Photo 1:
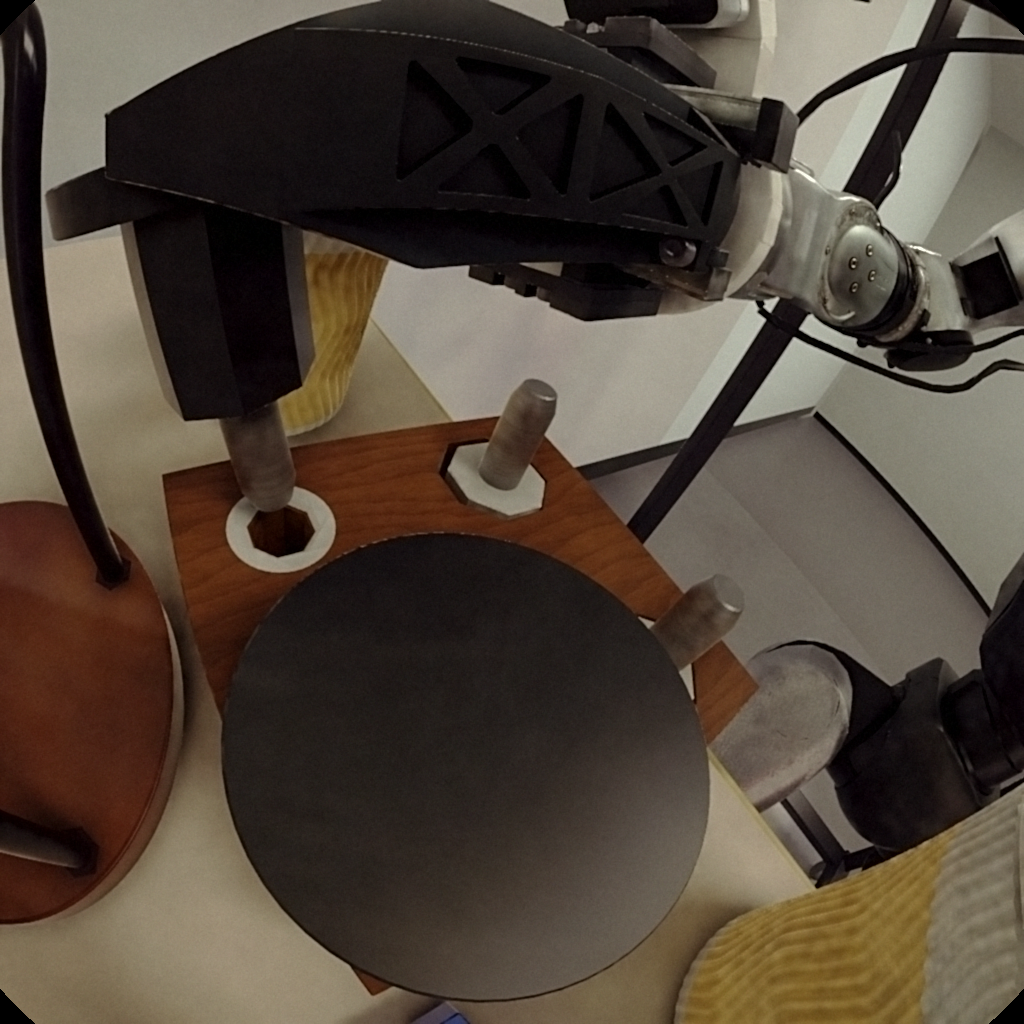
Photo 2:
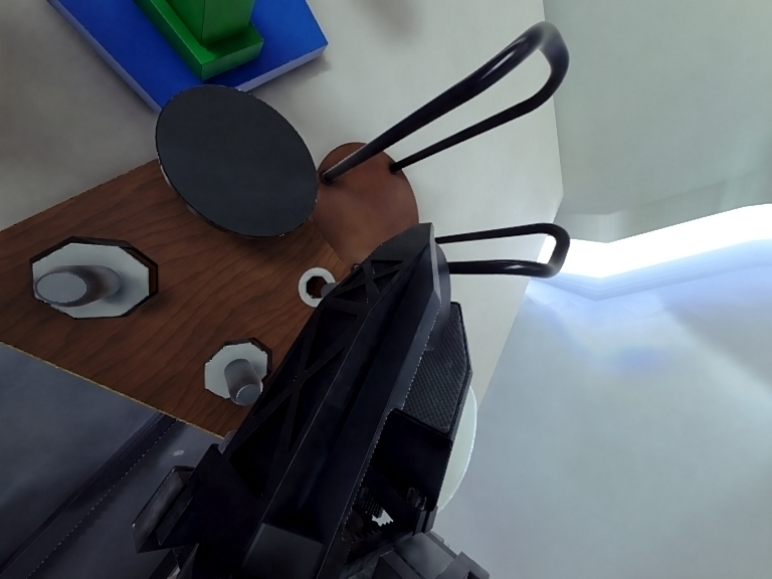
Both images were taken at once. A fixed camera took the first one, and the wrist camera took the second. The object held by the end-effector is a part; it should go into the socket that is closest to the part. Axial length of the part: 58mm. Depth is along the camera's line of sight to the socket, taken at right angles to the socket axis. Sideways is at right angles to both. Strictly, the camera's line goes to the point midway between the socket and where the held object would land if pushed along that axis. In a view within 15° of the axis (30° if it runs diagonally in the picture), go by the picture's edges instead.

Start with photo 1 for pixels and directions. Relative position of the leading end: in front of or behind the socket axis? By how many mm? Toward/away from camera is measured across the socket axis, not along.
3 mm behind
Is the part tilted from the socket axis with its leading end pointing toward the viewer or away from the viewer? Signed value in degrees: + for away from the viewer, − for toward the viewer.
-5.2
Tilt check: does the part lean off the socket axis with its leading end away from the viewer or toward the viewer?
toward
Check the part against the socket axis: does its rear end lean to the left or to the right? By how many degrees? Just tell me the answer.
13.2° left
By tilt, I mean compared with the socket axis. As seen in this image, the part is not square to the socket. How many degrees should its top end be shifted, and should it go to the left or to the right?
13.2 degrees, to the right
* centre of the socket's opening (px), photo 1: (280, 525)
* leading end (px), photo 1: (273, 498)
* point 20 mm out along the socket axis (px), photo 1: (280, 438)
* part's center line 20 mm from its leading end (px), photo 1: (245, 400)
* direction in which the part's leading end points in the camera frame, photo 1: [-0.09, 0.71, 0.70]
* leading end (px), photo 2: (326, 291)
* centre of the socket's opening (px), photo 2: (318, 287)
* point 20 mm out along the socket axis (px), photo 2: (338, 289)
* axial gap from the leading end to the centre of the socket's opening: 4 mm
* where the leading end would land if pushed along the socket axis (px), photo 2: (322, 291)
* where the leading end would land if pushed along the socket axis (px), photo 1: (274, 512)
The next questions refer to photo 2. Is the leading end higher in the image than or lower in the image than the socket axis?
lower
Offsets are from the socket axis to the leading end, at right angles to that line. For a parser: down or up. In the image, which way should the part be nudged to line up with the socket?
up
